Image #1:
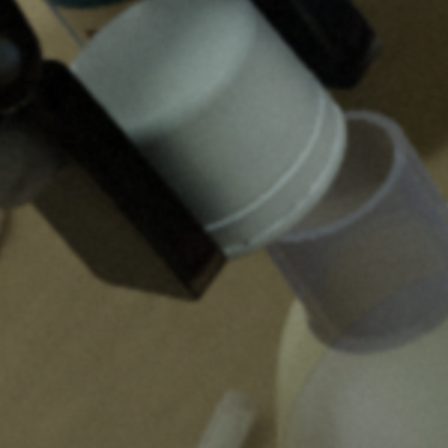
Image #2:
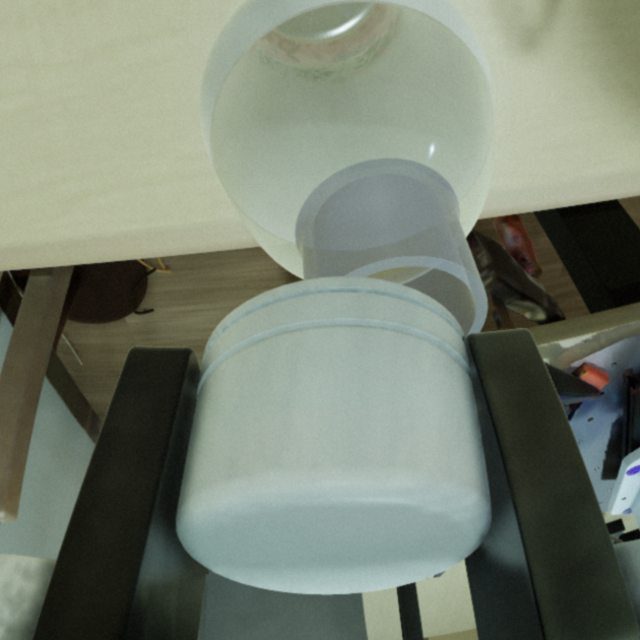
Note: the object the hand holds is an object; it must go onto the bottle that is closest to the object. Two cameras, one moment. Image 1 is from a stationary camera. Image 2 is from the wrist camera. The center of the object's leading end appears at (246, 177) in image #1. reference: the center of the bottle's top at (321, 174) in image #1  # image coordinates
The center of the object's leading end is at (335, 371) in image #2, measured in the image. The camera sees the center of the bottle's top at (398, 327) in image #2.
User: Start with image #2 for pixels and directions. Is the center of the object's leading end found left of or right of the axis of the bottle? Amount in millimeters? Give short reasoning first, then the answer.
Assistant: Leading end at (335, 371), bottle at (398, 327)
Gap along the axis ≈ 8.2 mm
Pushed straight on, it lands at (330, 321)
Its miss has a component of 65.9 px left
Scale that way ≈ 7.64 px/mm
Offset = 65.9 / 7.64 = 8.6 mm
=> Left, 8.6 mm
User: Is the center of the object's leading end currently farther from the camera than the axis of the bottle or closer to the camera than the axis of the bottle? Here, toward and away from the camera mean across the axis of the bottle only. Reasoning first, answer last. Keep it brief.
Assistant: Image #2: leading end at (335, 371), bottle at (398, 327)
Image #1: leading end at (246, 177), bottle at (321, 174)
Let g be the gap along the axis, d the offset away from image #2's camera, and s the offset to the right in image #2
s ≈ -8.6 mm
In image #2 it looks 3.7 mm out along the axis: 0.76 g + 0.65 d + 0.05 s = 3.7
In image #1 it looks 4.8 mm out along the axis: 0.8 g - 0.46 d + 0.38 s = 4.8
Solving: g = 8.2 mm, d = -3.3 mm
=> Closer
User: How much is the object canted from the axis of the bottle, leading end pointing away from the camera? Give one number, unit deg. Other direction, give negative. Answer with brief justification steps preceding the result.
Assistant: Leading end at (335, 371)
20 mm back along its center line: (339, 524)
If it were straight, that would be at (350, 527)
The difference has a component of 3.5 px closer to the camera
At about 3.6 px/mm, that's 3.5 / 3.6 = 1.0 mm
Its back end leans asin(1.0 / 20) = 3° that way, so its leading end points farther from the camera
=> +3
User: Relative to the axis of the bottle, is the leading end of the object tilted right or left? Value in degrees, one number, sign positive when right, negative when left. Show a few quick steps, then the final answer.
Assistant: Leading end at (335, 371)
20 mm back along its center line: (339, 524)
If it were straight, that would be at (350, 527)
The difference has a component of 9.6 px left
At about 10.36 px/mm, that's 9.6 / 10.36 = 0.9 mm
Its back end leans asin(0.9 / 20) = 3° that way, so its leading end points right
=> +3
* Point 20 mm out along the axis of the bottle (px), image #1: (257, 69)
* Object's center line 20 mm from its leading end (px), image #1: (169, 75)
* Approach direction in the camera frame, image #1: [0.46, 0.69, 0.55]
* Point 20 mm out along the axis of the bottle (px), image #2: (425, 458)
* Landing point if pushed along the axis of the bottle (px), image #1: (272, 219)
